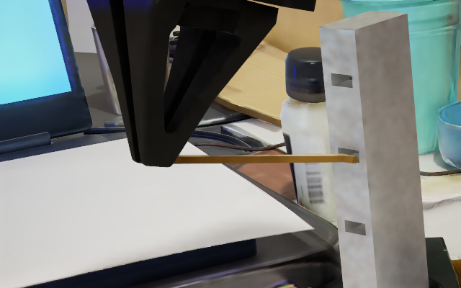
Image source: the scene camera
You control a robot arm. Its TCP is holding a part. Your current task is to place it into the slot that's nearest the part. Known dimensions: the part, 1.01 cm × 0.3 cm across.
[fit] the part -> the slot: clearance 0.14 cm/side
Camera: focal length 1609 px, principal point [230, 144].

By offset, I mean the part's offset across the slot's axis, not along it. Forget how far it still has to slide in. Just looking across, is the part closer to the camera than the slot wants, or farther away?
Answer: closer
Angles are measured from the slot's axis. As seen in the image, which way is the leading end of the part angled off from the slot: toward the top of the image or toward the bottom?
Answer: bottom
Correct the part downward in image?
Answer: No
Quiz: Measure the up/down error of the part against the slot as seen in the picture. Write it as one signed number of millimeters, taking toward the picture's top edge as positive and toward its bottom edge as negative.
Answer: -2 mm
